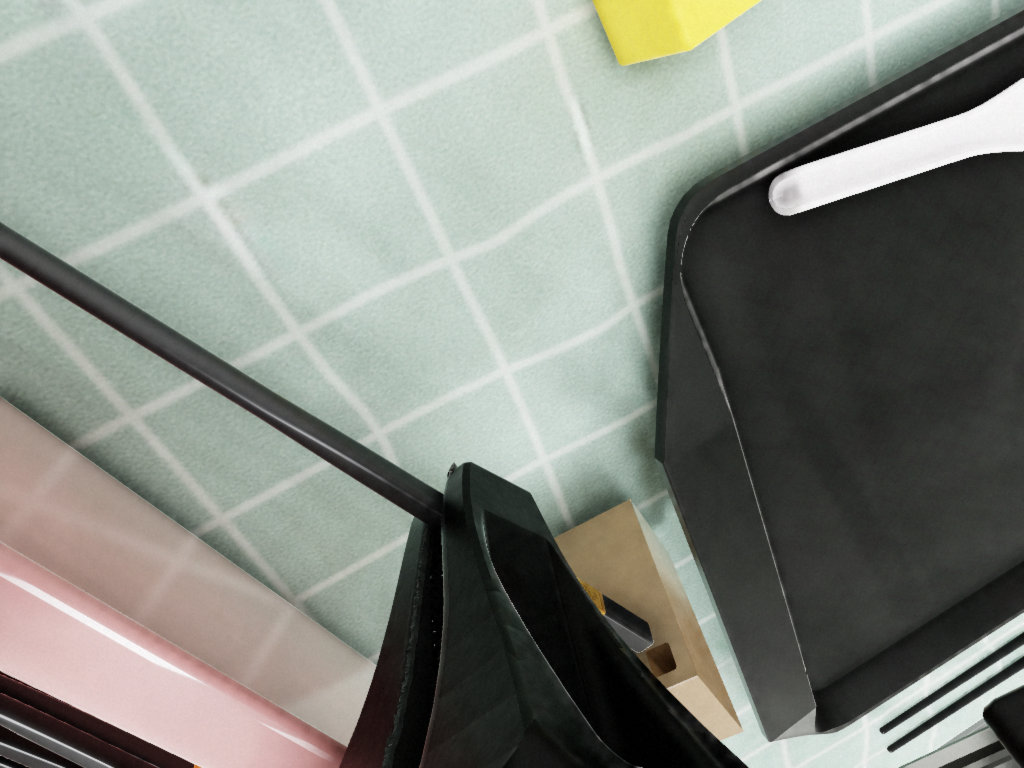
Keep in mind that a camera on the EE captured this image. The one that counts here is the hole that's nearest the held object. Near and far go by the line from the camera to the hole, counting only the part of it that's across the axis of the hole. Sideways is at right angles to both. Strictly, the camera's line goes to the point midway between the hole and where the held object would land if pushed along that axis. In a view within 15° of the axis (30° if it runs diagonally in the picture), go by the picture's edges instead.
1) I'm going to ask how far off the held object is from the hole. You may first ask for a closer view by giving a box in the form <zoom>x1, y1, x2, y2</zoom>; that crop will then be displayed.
<zoom>600, 590, 710, 700</zoom>
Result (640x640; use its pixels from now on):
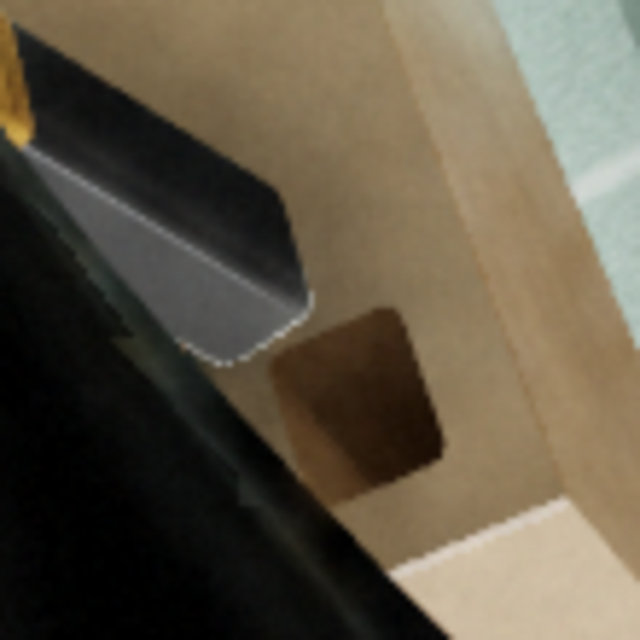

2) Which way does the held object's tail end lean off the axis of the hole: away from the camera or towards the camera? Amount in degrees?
Away, 8°
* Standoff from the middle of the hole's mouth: 9.9 mm

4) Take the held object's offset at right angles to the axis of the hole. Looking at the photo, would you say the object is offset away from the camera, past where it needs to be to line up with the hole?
Yes
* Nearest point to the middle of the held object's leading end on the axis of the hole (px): (261, 298)
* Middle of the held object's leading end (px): (257, 282)
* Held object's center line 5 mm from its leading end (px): (181, 235)

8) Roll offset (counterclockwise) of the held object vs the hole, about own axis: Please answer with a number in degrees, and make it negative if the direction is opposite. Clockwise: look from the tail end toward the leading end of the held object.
-1
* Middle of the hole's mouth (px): (355, 406)

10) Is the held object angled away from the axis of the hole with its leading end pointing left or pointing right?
Right

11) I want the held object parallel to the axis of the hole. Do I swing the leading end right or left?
Left
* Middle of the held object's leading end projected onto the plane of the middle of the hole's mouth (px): (351, 390)
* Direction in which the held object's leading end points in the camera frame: [0.74, 0.57, 0.37]
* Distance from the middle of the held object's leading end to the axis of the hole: 0.7 mm
